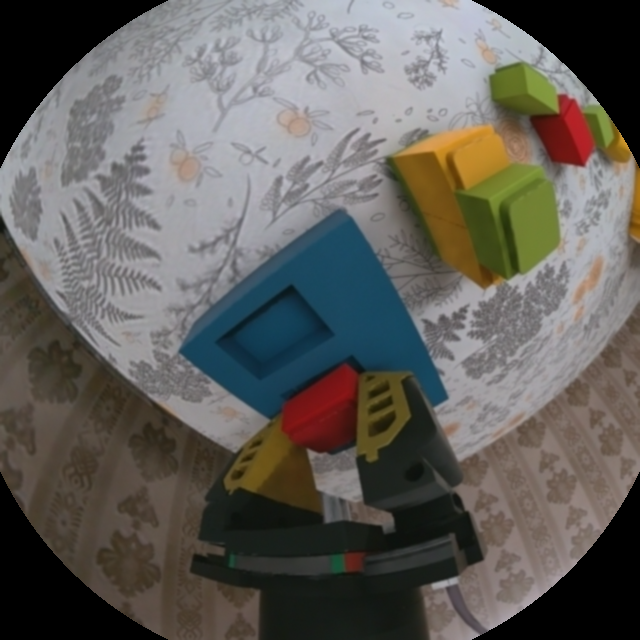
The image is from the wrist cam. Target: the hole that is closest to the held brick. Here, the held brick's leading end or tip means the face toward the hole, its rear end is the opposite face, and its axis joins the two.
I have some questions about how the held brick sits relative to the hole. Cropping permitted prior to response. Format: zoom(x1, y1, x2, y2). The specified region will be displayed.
zoom(190, 250, 400, 460)
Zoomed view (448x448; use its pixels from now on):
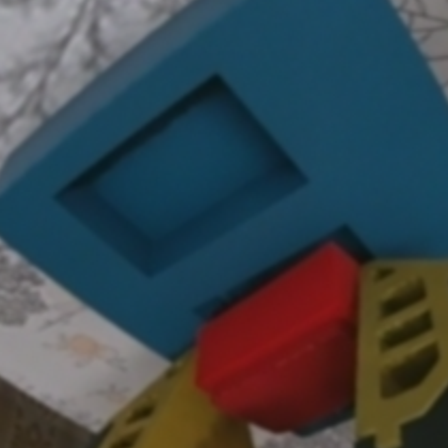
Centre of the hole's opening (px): (299, 302)
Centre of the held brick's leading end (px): (300, 318)
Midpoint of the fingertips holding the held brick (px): (291, 317)
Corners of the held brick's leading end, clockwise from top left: (198, 329), (331, 241), (404, 301), (276, 375)
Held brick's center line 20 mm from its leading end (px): (304, 378)
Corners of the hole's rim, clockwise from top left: (190, 310), (346, 223), (404, 291), (262, 362)
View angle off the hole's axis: 50 degrees
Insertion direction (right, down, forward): [-0.09, -0.53, 0.84]
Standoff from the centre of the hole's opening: 5.4 mm
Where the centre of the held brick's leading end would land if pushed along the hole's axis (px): (297, 303)
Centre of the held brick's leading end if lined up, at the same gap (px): (301, 317)
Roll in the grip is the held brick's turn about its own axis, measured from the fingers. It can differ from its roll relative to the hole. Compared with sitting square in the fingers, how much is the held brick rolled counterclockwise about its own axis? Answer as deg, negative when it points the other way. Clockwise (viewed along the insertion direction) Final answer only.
8
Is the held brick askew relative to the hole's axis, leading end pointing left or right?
Right
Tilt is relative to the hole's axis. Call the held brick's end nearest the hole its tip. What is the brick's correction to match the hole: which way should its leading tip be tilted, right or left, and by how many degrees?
Left, 4 degrees
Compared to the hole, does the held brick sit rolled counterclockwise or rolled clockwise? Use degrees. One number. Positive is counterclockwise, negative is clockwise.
8
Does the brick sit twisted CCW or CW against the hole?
It sits twisted 8° CCW.
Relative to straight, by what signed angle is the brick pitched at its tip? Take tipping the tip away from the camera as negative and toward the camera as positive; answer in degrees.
-2°
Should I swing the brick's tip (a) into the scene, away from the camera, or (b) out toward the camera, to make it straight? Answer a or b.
b
